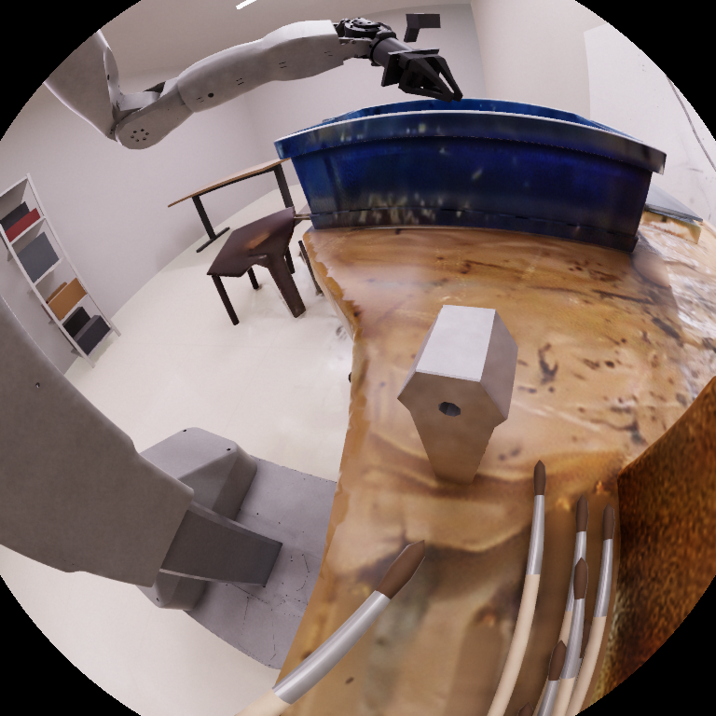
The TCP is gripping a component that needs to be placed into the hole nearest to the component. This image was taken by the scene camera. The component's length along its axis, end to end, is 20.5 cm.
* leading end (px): (424,539)
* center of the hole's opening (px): (449,409)
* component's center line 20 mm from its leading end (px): (378,601)
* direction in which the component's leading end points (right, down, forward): [0.61, -0.47, 0.63]
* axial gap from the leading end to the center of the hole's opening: 34.6 mm
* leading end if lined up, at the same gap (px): (402,526)

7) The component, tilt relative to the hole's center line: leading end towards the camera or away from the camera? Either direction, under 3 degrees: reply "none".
away

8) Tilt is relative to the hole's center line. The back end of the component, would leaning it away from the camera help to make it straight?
Yes

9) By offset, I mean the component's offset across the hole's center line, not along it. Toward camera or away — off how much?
8.5 mm away from the camera.

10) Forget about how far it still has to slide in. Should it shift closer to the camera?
Yes

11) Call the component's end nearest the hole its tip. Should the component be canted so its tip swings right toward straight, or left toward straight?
Left

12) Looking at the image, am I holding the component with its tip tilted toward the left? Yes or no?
No

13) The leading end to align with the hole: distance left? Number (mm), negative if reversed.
6.3
